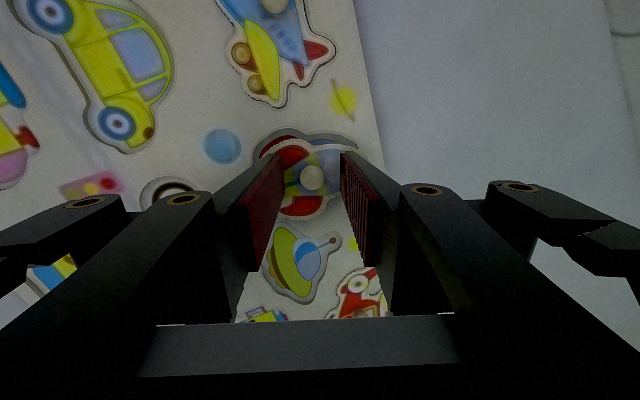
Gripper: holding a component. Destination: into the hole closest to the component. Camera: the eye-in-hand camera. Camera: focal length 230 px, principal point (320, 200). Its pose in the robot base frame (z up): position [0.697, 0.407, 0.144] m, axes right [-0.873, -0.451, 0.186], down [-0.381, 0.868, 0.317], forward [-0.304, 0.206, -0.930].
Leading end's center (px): (307, 177)
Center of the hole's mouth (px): (300, 167)
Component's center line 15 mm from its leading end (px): (306, 181)
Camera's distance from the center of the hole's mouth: 14.0 cm
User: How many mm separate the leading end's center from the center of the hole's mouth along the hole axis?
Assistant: Can't tell exactly from nearly end-on: about 2 to 17 mm. A side view would help.
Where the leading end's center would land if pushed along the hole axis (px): (305, 175)
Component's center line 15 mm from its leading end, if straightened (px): (311, 184)
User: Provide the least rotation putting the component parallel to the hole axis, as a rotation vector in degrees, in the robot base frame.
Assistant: [-2, -11, 0]
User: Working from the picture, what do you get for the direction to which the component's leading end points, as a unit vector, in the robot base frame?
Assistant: [-0.20, 0.03, -0.98]
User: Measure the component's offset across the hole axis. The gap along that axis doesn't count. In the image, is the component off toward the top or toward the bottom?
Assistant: Bottom
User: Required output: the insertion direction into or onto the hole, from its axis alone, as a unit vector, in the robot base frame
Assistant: [0.00, 0.00, -1.00]
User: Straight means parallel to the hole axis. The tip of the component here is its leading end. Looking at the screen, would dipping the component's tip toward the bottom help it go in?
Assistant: No
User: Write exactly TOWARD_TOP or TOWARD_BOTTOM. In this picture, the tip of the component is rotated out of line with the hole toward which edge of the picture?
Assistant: TOWARD_BOTTOM
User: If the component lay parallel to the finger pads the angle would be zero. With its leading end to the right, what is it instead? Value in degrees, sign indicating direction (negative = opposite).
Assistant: 0
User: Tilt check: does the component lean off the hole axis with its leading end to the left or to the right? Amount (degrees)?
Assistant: Right, 9°
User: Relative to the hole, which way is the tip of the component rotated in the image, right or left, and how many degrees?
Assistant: Right, 9 degrees
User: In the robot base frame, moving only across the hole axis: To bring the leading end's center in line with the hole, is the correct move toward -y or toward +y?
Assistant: -y
